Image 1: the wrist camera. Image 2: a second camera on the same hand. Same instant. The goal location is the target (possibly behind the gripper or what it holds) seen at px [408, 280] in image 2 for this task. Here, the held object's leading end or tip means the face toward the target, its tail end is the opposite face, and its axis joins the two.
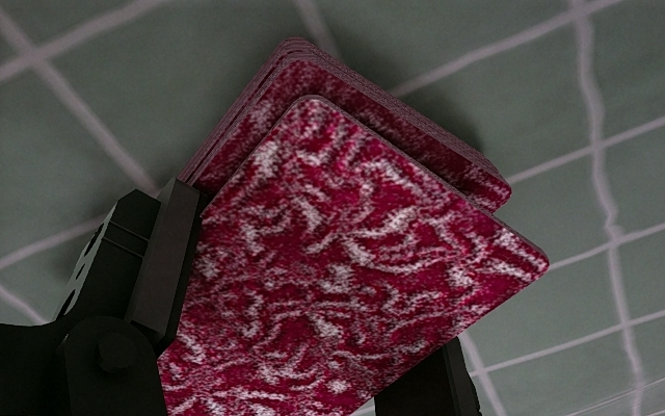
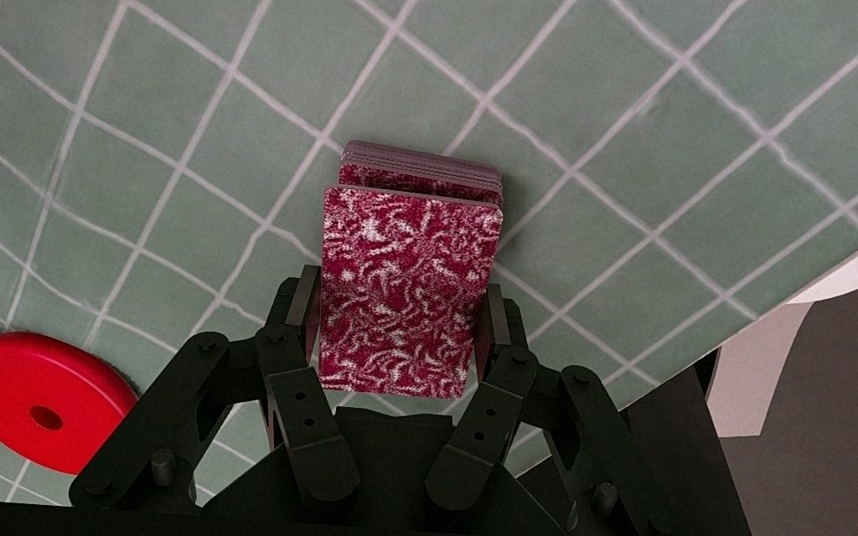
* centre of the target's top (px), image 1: [286, 268]
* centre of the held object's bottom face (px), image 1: [292, 317]
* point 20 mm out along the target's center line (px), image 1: [296, 343]
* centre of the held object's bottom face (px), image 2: [401, 300]
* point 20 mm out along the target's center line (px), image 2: [397, 311]
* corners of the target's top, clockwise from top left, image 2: [338, 159], [506, 190], [465, 379], [330, 352]
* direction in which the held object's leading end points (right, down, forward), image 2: [0.00, -0.54, 0.84]
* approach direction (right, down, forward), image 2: [0.15, -0.53, 0.84]
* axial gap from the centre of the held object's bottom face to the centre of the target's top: 13.4 mm
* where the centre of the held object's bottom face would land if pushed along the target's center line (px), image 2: [407, 280]
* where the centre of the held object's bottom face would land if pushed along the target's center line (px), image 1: [286, 268]
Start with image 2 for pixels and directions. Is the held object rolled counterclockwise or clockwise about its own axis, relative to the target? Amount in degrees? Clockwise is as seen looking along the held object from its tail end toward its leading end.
0°
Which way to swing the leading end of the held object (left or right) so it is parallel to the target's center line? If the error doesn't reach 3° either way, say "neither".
right
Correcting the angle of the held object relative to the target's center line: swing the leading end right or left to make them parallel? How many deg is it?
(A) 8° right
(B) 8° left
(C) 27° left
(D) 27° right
A
